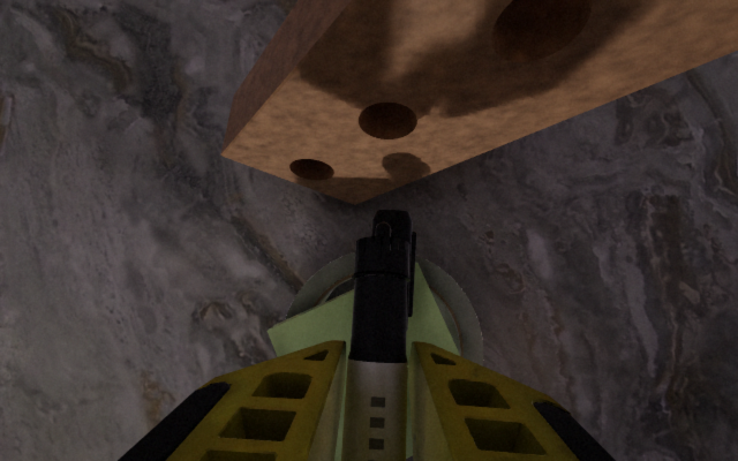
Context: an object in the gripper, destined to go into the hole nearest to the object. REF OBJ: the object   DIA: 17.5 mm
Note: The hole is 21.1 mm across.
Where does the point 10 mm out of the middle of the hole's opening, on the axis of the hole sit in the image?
(386, 146)
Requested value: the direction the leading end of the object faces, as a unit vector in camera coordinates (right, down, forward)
[0.05, -0.95, 0.31]
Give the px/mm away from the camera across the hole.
1.8
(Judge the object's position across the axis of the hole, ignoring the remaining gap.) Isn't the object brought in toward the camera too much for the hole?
Yes
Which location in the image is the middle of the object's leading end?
(383, 222)
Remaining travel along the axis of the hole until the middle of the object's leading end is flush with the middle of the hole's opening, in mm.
38.8 mm
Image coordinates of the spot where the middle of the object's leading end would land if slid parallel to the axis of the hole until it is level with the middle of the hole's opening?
(387, 119)
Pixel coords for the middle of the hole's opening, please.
(387, 122)
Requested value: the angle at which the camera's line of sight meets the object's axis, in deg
70
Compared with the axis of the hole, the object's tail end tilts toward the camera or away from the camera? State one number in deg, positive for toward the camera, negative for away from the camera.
1
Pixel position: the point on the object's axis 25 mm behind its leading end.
(380, 302)
